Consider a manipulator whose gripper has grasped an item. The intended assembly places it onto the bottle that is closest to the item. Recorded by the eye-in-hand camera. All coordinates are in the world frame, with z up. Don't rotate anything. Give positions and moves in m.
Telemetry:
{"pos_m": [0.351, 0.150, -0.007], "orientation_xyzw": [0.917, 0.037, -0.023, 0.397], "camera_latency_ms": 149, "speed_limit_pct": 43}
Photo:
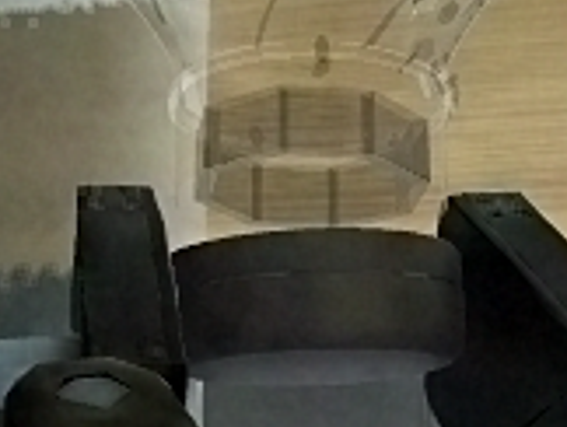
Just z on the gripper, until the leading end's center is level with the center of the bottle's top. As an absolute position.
[0.351, 0.150, -0.013]
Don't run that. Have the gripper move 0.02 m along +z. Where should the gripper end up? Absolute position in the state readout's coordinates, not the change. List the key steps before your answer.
Now at [0.351, 0.150, -0.007]
Move by [0.000, 0.000, 0.020]
x: 0.351 + 0.000 = 0.351
y: 0.150 + 0.000 = 0.150
z: -0.007 + 0.020 = 0.013
So: [0.351, 0.150, 0.013]
